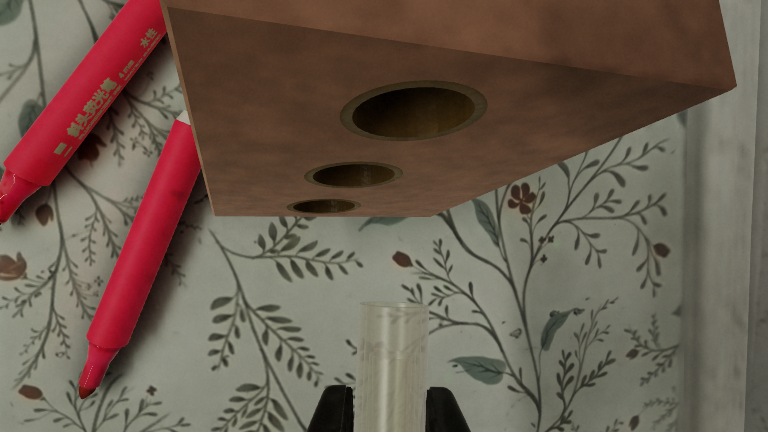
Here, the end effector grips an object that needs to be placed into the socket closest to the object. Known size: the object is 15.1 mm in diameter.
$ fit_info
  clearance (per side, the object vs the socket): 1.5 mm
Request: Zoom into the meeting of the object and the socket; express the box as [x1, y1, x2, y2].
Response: [150, 32, 550, 432]
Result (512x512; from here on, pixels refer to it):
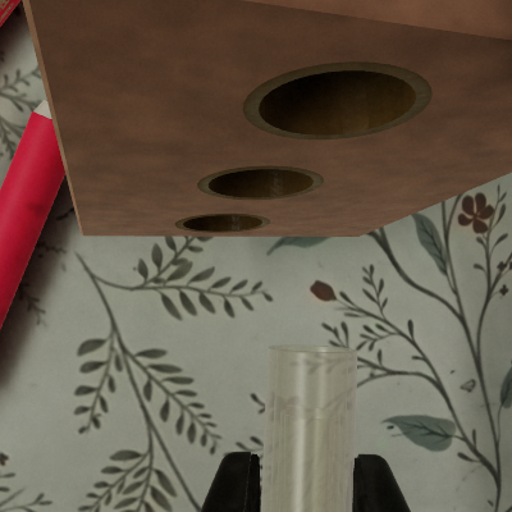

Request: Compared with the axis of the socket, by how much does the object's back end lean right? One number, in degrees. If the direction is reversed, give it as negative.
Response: -5

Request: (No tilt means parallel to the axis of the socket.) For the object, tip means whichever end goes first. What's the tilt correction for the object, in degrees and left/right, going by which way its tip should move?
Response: 5° left

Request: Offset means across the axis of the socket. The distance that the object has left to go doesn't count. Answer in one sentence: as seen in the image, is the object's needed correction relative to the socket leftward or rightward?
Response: Its needed correction is leftward.

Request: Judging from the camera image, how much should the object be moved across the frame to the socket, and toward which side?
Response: 7.3 mm toward the left

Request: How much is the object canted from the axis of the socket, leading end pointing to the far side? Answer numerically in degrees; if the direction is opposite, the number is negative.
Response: -3

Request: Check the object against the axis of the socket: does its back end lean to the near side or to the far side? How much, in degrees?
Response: far side, 3°

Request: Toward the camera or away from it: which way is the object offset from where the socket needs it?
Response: Away

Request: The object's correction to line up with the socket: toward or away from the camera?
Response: Toward
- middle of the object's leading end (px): [312, 348]
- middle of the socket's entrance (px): [261, 184]
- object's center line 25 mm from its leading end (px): [307, 503]
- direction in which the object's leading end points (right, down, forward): [0.04, -0.99, 0.13]
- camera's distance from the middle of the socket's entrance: 9.6 cm
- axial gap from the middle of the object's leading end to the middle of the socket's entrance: 28.4 mm
